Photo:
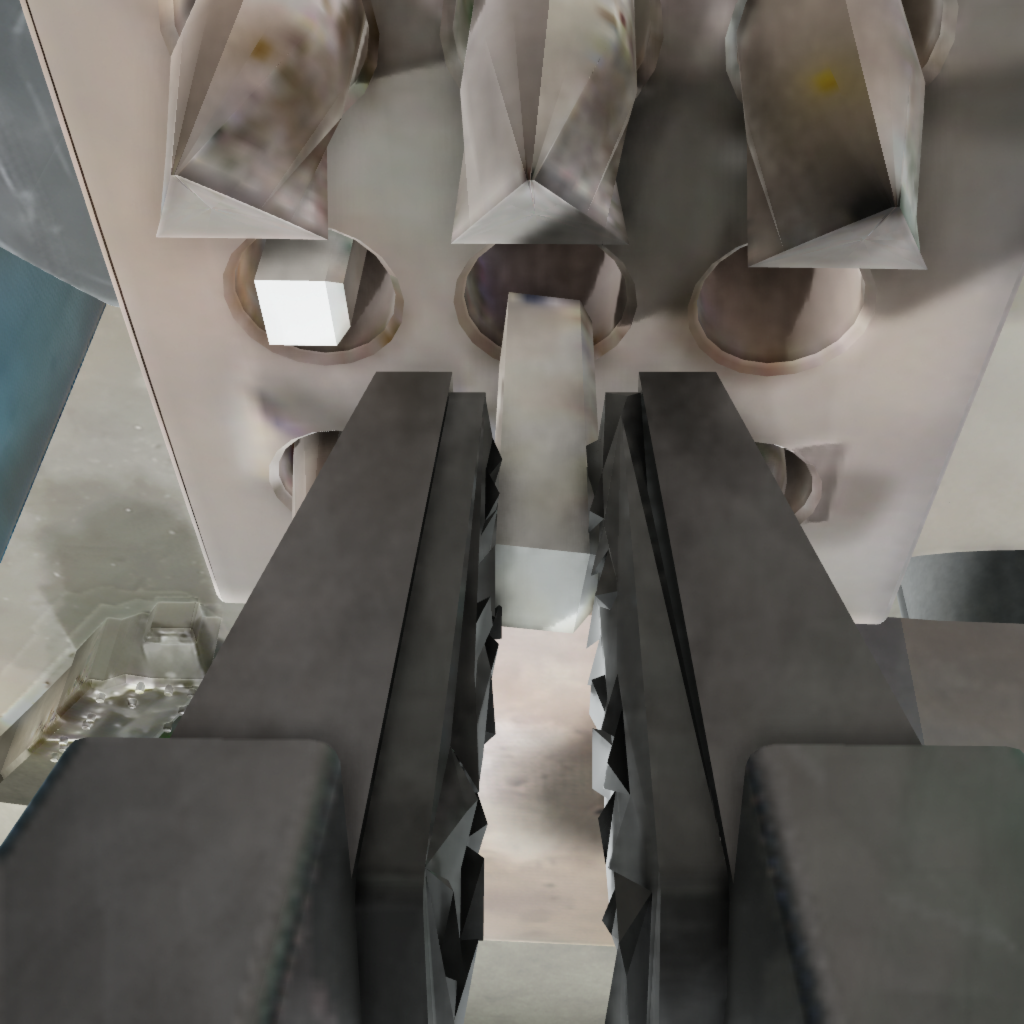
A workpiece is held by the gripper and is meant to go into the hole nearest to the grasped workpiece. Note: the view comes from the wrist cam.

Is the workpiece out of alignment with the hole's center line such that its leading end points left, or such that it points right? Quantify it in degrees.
left, 1°
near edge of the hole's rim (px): (548, 235)

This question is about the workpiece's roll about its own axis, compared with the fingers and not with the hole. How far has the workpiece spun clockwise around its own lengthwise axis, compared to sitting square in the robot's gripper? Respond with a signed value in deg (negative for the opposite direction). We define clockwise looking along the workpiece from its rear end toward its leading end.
7
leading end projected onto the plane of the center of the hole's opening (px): (547, 309)

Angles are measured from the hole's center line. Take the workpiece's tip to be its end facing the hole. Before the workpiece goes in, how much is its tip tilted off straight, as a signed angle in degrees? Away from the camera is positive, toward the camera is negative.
+10°
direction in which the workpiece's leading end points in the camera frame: [0.02, -0.64, 0.77]
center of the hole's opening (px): (545, 304)
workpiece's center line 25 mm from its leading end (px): (544, 570)
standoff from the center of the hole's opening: 2.6 mm

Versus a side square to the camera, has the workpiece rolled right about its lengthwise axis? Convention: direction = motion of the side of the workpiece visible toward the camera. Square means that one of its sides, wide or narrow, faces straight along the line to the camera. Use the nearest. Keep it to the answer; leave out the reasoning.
yes
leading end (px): (545, 333)

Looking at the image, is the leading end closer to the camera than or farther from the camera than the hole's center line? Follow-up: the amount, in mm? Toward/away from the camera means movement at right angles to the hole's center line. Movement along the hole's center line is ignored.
farther, 0.5 mm

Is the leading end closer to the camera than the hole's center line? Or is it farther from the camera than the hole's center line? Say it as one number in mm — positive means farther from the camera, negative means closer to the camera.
0.5
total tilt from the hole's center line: 10°
